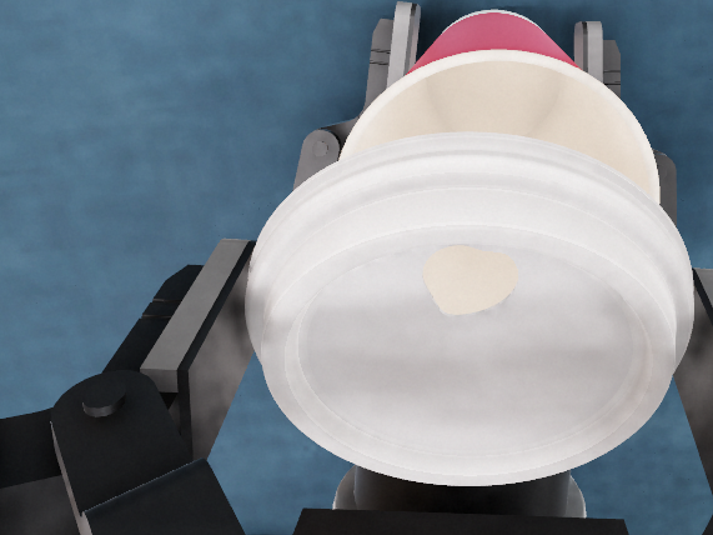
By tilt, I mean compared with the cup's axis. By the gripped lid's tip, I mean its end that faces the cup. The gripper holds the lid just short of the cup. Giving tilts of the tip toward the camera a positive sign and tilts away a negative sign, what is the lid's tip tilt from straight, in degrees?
+15°
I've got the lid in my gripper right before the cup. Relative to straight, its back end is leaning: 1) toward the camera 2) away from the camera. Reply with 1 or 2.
2
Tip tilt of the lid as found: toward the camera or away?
As found, the tip is tilted 15° toward the camera.
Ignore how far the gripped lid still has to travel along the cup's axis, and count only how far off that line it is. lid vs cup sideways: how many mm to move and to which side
5.1 mm, right
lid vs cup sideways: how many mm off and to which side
5.1 mm, left
